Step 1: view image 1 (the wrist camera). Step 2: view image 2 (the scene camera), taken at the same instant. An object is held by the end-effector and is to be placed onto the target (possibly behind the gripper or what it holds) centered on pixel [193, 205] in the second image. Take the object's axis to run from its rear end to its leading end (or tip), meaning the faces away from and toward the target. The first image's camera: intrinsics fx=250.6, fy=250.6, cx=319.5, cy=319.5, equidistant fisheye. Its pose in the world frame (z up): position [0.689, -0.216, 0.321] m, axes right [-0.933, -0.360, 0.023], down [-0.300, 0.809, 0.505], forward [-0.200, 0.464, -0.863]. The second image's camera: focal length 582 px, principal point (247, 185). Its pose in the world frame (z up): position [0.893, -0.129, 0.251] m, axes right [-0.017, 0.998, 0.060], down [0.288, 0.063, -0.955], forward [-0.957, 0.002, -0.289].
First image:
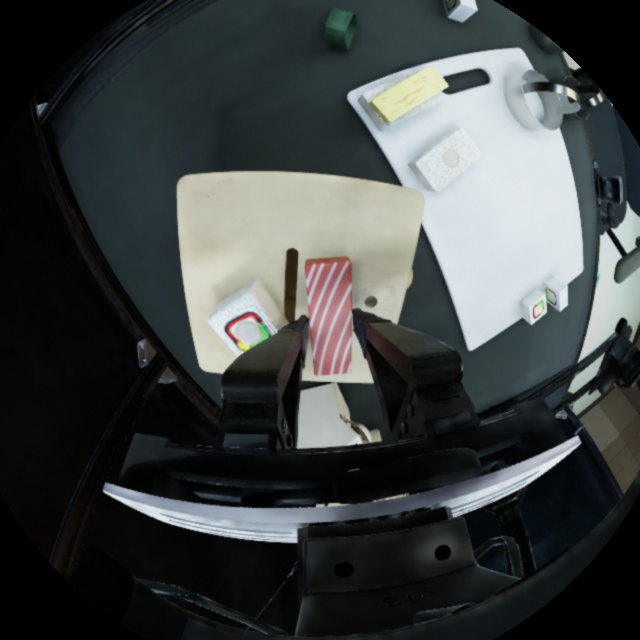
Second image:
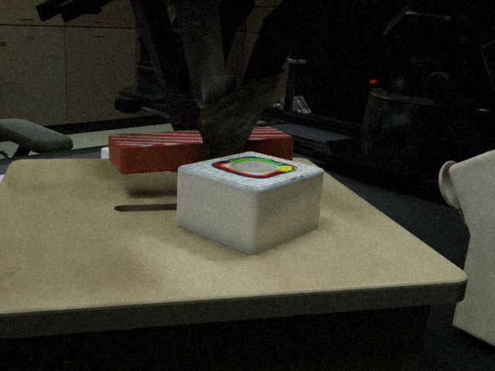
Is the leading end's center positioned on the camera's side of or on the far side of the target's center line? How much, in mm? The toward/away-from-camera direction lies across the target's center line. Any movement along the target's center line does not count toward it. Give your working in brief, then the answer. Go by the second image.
The second image: leading end at (202, 161), target at (193, 205)
The first image: leading end at (329, 316), target at (291, 294)
Let g be the gap along the axis, d the offset away from the second image's camera, and s the offset to the right in the second image
s ≈ 3.0 mm
In the second image it looks 19.0 mm out along the axis: 0.95 g + 0.33 d = 19.0
In the first image it looks 25.5 mm across the axis (right is positive): 1.0 d - 0.06 s = 25.5
Solving: g = 11.1 mm, d = 25.7 mm
=> far side, 25.7 mm
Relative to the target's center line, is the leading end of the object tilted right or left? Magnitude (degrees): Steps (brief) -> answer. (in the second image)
Leading end at (202, 161)
10 mm back along its center line: (202, 138)
If it were straight, that would be at (203, 138)
The difference has a component of 0.6 px left
At about 2.38 px/mm, that's 0.6 / 2.38 = 0.3 mm
Its rear end leans asin(0.3 / 10) = 2° that way, so its leading end points right
=> right, 2 deg
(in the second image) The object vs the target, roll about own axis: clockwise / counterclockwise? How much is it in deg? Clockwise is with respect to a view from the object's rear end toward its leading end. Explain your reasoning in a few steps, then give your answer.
Across its leading end, its midline runs from (114, 167) to (281, 155)
Matched to the target, that would run from (112, 164) to (285, 158)
So it's rolled about 9° counterclockwise
=> counterclockwise, 9 deg
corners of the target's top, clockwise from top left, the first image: (175, 175), (428, 191), (379, 384), (200, 371)
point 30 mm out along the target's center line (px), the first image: (286, 318)
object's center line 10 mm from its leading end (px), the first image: (330, 325)
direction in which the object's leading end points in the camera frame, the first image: [-0.03, -0.48, 0.87]
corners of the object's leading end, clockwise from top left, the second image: (108, 160), (269, 149), (293, 162), (120, 175)
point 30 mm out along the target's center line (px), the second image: (196, 129)
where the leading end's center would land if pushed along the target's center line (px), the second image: (201, 186)
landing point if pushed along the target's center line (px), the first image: (328, 308)
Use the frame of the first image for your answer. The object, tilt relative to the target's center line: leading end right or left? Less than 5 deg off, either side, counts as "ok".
ok
